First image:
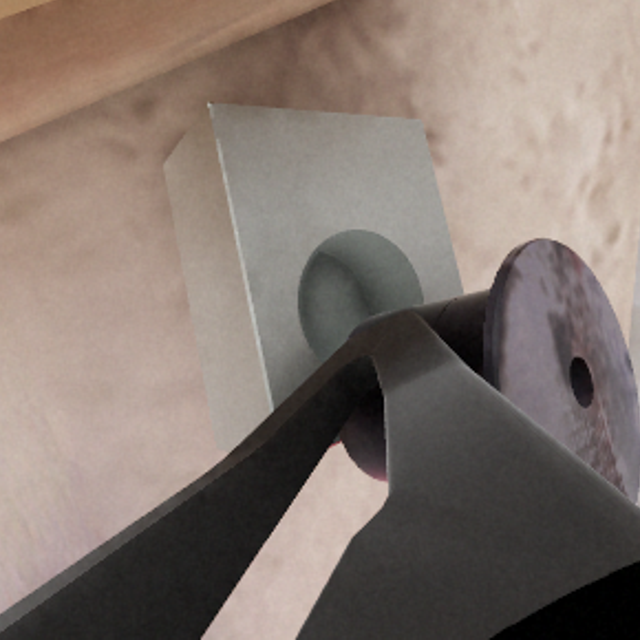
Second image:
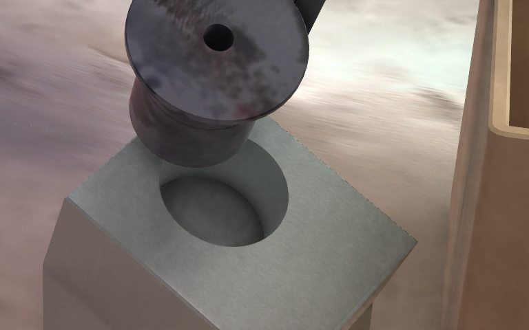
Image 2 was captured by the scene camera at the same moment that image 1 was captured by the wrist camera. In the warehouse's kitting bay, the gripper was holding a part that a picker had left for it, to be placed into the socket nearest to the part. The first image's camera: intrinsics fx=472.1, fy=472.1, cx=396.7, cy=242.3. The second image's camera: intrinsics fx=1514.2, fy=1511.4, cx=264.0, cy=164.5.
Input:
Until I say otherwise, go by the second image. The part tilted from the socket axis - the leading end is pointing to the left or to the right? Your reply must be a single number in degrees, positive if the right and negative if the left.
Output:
1

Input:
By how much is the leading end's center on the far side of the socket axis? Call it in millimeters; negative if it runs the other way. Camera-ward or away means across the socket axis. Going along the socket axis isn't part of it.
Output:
11.8

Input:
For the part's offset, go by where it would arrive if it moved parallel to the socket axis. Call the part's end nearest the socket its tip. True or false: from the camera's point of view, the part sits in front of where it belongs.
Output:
False

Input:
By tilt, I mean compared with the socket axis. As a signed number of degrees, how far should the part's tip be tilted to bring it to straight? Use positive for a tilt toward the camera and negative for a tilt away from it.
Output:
+7°

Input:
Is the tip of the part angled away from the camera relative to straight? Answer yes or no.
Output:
yes
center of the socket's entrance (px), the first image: [367, 303]
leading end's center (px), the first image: [391, 393]
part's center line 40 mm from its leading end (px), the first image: [560, 382]
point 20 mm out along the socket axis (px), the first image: [420, 292]
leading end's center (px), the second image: [190, 113]
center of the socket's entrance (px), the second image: [224, 187]
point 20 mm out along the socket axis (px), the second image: [242, 151]
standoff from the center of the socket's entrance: 9.3 mm
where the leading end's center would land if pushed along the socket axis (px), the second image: [183, 130]
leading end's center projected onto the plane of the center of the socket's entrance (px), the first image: [367, 392]

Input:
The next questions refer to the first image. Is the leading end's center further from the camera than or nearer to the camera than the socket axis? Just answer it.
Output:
nearer

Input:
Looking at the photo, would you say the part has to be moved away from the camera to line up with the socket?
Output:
Yes

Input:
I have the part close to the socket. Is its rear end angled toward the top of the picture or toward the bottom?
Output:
Top

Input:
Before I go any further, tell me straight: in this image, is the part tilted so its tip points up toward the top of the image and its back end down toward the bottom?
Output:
No
